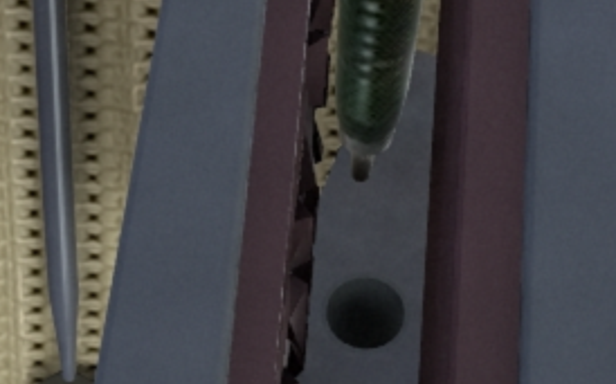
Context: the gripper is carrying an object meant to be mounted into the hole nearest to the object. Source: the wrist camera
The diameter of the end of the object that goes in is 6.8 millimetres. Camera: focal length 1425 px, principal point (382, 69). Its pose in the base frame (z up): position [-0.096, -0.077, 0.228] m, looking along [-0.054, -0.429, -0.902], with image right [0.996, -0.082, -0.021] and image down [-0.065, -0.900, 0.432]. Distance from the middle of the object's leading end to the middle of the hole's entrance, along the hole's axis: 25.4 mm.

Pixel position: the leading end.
(360, 176)
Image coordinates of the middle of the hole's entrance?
(365, 312)
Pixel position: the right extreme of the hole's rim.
(404, 315)
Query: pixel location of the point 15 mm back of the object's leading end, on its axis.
(368, 90)
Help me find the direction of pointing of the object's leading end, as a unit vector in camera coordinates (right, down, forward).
[-0.06, 0.57, 0.82]
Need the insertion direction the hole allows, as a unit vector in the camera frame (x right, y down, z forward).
[-0.04, 0.58, 0.82]
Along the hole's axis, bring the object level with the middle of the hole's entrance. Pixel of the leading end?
(353, 294)
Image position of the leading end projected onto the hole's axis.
(374, 196)
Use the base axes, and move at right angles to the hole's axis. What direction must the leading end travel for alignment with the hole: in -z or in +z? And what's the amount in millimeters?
+z, 1.8 mm
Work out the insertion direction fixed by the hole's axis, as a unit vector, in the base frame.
[-0.12, -0.87, -0.49]
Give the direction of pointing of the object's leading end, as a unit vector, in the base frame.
[-0.14, -0.86, -0.50]
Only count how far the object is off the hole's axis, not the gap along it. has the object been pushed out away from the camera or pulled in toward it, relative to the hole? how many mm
pushed out away from the camera, 2.1 mm
